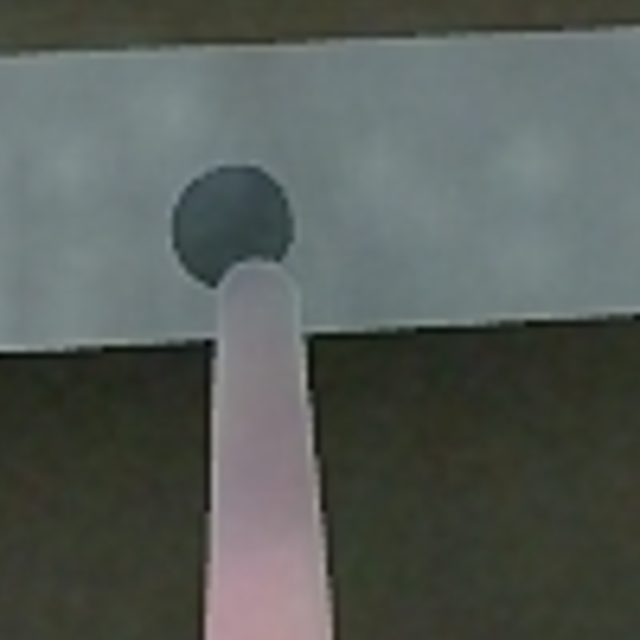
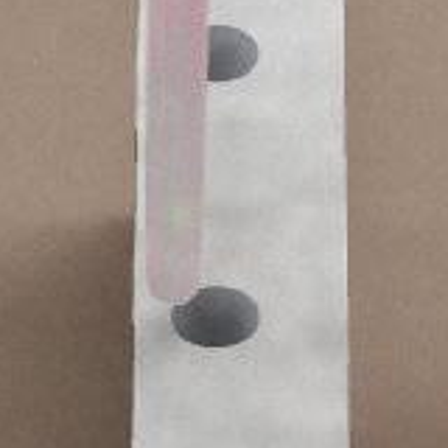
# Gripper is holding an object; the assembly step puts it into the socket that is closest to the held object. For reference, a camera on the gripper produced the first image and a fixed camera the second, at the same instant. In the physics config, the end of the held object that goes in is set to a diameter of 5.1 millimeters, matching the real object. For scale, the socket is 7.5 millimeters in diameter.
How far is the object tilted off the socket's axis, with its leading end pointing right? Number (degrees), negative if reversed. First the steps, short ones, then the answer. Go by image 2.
Leading end at x=173, y=298
10 mm back along its center line: x=174, y=193
If it were straight, that would be at x=172, y=210
The difference has a component of 2.3 px right
At about 12.09 px/mm, that's 2.3 / 12.09 = 0.2 mm
Its rear end leans asin(0.2 / 10) = 1° that way, so its leading end points left
So: -1
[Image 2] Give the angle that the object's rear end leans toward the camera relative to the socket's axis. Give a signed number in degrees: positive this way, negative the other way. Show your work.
Leading end at x=173, y=298
10 mm back along its center line: x=174, y=193
If it were straight, that would be at x=172, y=210
The difference has a component of 19.7 px away from the camera
At about 8.18 px/mm, that's 19.7 / 8.18 = 2.4 mm
Its rear end leans asin(2.4 / 10) = 14° that way, so its leading end points toward the camera
So: -14
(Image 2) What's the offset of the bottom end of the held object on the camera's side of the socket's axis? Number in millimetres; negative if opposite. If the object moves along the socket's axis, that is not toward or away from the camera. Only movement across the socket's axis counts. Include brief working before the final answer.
Image 2: leading end at x=173, y=298, socket at x=215, y=316
Image 1: leading end at x=257, y=293, socket at x=232, y=226
Let g be the gap along the axis, d the offset away from image 2's camera, and s the offset to the right in image 2
s ≈ -3.5 mm
In image 2 it looks 1.6 mm out along the axis: 0.72 g + 0.69 d = 1.6
In image 1 it looks 3.5 mm out along the axis: 0.3 g - 0.75 d - 0.59 s = 3.5
Solving: g = 2.9 mm, d = -0.7 mm
So: 0.7
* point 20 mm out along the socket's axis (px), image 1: x=319, y=290
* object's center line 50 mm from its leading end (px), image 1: x=264, y=469
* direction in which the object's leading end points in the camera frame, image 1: [-0.09, -0.08, 0.99]
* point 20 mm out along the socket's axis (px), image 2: x=214, y=140
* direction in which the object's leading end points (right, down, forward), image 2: [0.02, 0.88, 0.48]
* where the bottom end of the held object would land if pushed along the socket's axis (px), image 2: x=173, y=323
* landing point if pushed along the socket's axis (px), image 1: x=245, y=284
